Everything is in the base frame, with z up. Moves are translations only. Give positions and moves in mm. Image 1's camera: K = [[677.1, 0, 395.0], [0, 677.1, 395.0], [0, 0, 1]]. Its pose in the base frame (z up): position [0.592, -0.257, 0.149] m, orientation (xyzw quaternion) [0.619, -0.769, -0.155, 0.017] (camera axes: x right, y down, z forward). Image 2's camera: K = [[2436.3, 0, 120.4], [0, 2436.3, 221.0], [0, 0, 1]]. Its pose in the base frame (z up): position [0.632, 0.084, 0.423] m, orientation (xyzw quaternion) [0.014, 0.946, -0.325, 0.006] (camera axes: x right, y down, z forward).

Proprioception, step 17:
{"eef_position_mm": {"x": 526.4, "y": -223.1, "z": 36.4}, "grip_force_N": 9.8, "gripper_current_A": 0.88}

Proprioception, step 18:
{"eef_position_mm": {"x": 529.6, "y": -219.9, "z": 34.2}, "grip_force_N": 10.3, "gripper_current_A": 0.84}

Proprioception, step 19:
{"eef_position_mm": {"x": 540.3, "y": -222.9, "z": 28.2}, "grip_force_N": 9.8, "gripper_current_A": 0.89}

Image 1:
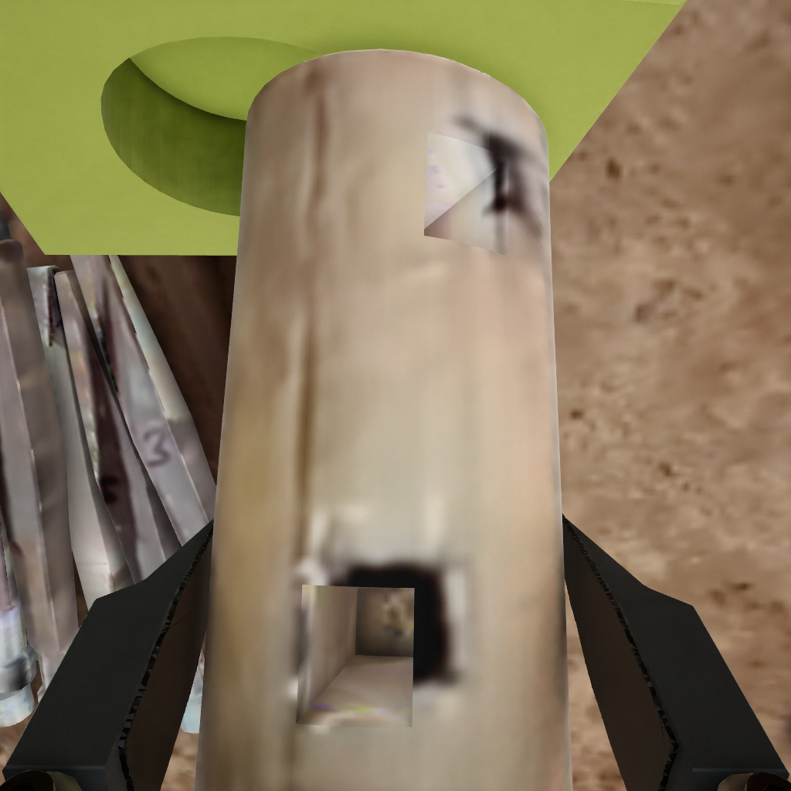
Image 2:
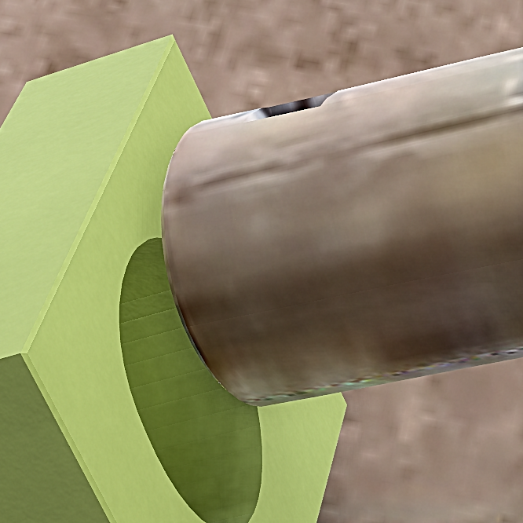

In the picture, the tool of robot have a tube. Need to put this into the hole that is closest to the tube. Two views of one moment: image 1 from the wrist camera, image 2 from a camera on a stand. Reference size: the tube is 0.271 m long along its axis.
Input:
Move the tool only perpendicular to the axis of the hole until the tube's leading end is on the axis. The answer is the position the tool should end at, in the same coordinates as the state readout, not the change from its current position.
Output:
{"x": 542.9, "y": -192.4, "z": 29.9}
